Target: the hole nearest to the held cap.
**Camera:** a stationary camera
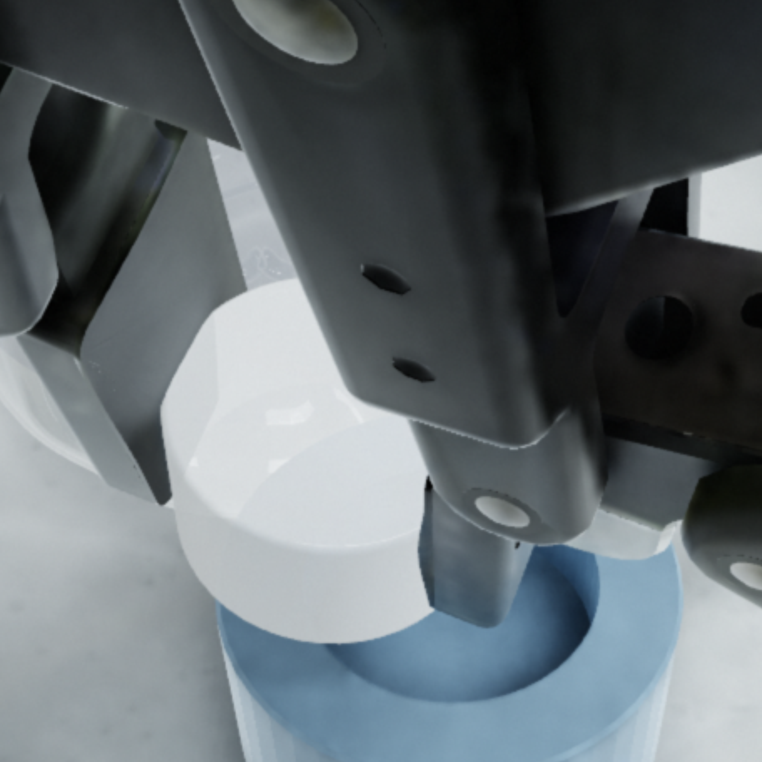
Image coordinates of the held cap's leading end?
[331, 508]
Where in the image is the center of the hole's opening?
[452, 579]
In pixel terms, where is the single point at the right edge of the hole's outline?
[599, 573]
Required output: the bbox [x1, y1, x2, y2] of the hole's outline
[302, 467, 598, 702]
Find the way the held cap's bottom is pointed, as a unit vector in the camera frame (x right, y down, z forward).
[-0.17, 0.41, 0.90]
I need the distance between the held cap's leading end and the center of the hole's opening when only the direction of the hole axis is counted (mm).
9
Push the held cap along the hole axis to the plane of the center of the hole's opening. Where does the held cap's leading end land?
[337, 567]
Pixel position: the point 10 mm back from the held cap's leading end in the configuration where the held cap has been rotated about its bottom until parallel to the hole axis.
[324, 439]
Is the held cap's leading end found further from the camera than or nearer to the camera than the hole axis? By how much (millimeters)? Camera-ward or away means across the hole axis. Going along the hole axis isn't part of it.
2 mm further
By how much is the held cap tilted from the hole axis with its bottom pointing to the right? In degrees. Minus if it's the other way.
-4
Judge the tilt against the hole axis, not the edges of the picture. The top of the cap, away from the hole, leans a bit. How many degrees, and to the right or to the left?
4° to the right
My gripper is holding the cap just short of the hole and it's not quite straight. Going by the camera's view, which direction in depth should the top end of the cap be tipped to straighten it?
Away from the camera
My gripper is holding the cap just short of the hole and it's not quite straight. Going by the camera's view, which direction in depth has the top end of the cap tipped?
Toward the camera
